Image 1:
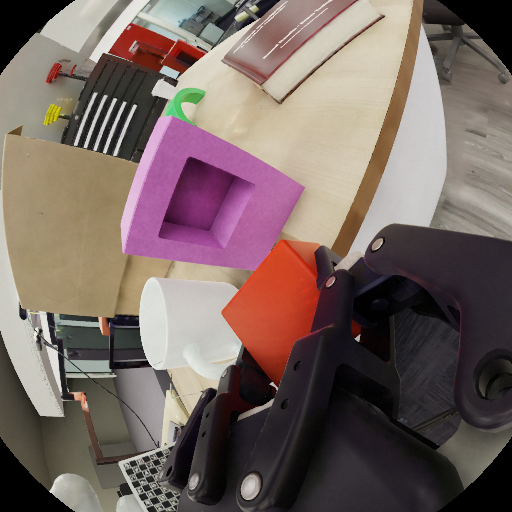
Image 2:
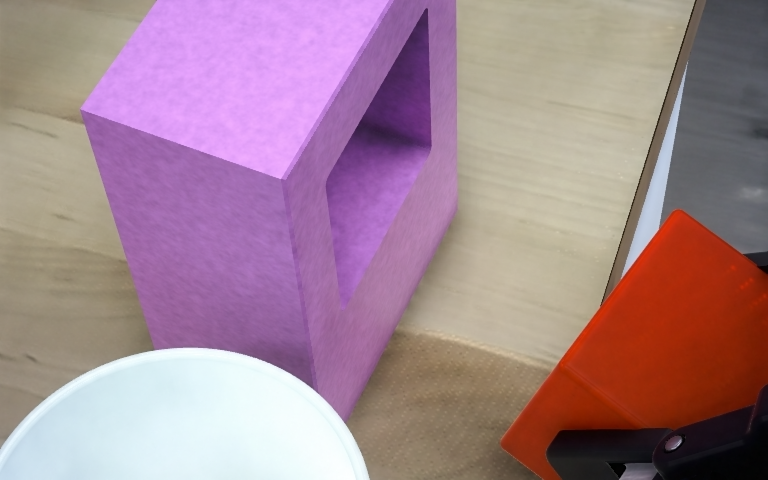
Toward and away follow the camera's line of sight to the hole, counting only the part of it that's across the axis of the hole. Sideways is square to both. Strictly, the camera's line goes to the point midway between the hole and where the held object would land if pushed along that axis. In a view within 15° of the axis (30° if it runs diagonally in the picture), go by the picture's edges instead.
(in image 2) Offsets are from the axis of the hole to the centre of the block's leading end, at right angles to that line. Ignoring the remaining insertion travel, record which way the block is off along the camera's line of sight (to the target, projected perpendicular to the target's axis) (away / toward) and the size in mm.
Away, 13.6 mm
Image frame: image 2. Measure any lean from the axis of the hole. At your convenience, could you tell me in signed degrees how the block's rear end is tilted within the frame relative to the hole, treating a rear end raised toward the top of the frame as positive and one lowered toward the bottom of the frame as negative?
-17°
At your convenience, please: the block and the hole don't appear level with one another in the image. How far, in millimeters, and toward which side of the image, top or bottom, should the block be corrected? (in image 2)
Toward the top, 21.1 mm
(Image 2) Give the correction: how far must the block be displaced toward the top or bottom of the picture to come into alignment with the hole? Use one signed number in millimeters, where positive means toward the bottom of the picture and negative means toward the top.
-21.1 mm
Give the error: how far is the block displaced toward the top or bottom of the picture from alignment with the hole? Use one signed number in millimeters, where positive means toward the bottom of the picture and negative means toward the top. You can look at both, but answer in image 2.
+21.1 mm
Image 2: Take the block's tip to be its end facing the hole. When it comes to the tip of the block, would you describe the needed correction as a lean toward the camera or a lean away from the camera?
Away
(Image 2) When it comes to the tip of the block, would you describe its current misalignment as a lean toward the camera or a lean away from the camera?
Toward
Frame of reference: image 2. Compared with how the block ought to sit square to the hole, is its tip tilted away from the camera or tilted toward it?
Toward it
